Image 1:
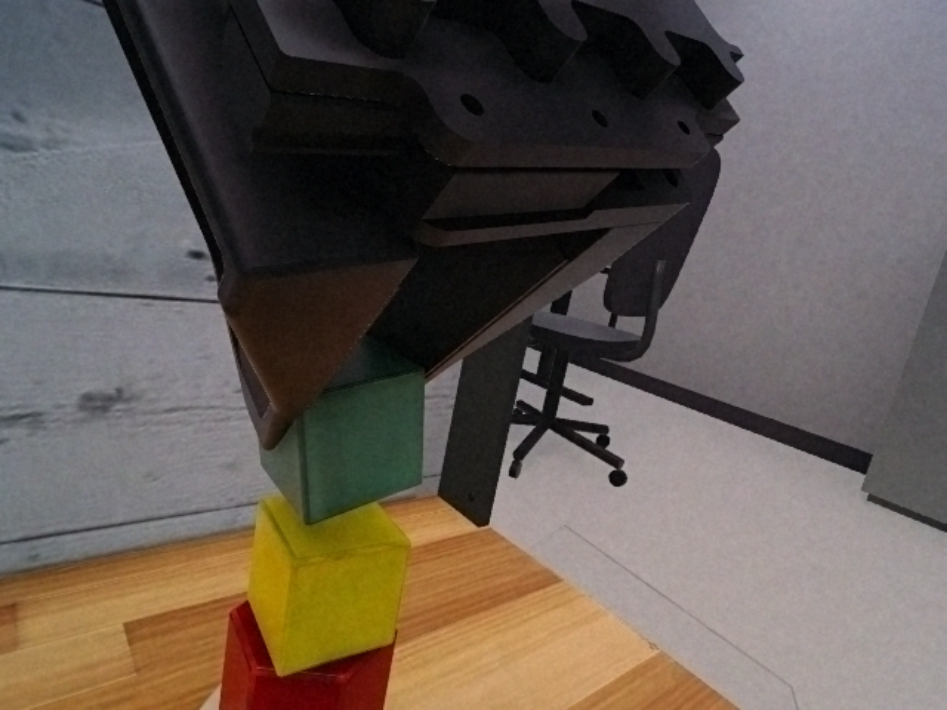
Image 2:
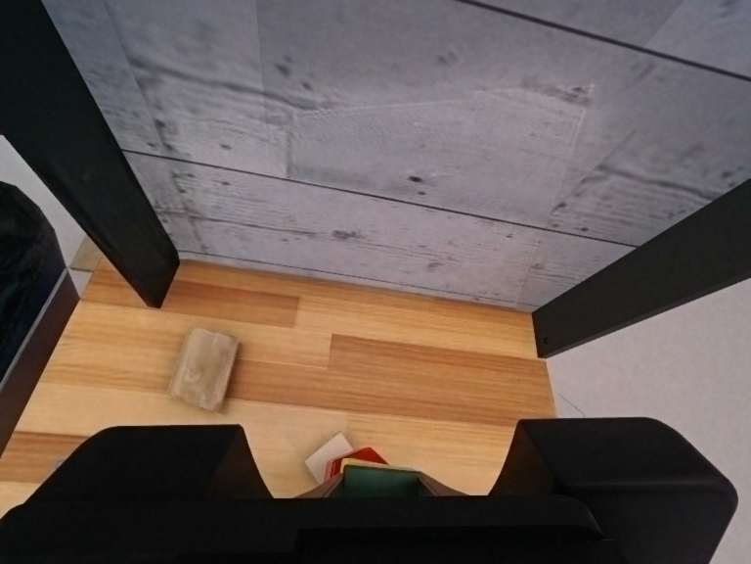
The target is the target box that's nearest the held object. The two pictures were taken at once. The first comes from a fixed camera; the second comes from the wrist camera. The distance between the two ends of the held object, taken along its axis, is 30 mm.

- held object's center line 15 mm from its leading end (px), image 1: [338, 420]
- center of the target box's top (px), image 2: [374, 498]
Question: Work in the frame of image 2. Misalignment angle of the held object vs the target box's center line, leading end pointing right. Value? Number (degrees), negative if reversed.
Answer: 11.8
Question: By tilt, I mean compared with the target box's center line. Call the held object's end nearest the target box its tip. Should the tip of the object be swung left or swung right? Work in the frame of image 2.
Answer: It should be swung left.
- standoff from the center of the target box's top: 11.3 mm
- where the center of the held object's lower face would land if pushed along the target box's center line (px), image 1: [334, 518]
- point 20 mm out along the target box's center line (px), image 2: [383, 503]
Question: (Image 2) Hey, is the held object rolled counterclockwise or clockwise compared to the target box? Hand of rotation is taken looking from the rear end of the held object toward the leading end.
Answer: counterclockwise
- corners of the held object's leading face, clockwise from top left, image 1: [259, 466], [367, 435], [424, 485], [305, 530]
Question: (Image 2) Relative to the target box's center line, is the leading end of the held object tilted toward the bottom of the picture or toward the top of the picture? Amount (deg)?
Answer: 1.2 degrees up
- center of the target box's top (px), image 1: [334, 517]
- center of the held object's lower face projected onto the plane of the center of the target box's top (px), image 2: [373, 499]
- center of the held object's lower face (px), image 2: [378, 502]
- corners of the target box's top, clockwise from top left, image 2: [350, 458], [407, 469], [399, 542], [336, 531]
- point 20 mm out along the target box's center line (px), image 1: [346, 441]
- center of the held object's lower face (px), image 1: [340, 475]
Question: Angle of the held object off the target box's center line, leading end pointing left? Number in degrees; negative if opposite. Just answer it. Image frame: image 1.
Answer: -9.0
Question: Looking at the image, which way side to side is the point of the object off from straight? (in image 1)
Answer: Right
